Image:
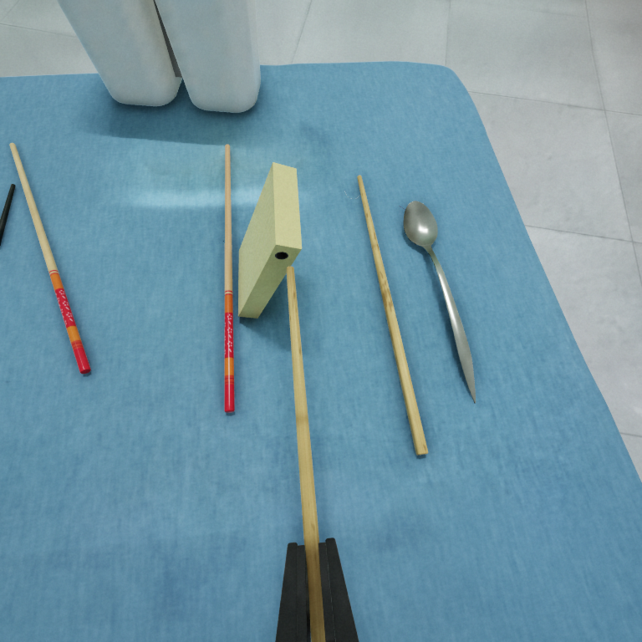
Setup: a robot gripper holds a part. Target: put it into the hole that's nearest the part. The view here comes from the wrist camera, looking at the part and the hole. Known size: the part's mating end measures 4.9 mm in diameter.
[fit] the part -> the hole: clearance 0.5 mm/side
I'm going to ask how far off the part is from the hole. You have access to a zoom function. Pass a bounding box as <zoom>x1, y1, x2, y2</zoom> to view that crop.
<zoom>220, 230, 320, 330</zoom>
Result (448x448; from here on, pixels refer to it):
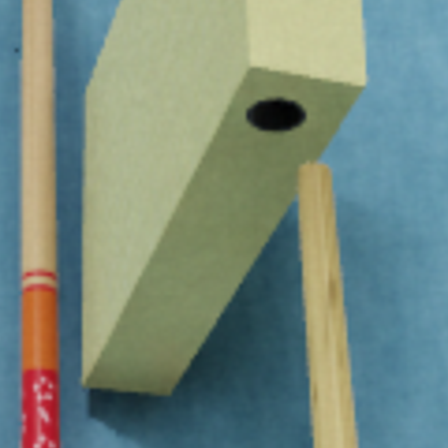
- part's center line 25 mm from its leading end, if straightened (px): x=323, y=363
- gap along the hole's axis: 7.1 mm
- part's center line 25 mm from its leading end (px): x=330, y=377
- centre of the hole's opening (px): x=276, y=115
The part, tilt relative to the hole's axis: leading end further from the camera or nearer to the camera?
nearer
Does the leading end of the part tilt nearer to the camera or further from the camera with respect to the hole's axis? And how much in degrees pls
nearer, 10 degrees
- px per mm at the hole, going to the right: 8.7
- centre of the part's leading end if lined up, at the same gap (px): x=278, y=168
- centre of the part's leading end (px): x=313, y=166
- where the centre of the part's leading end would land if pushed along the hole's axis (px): x=310, y=114
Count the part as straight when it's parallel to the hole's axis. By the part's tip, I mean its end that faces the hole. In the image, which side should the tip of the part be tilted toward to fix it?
Right
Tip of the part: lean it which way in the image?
Right
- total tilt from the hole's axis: 10 degrees
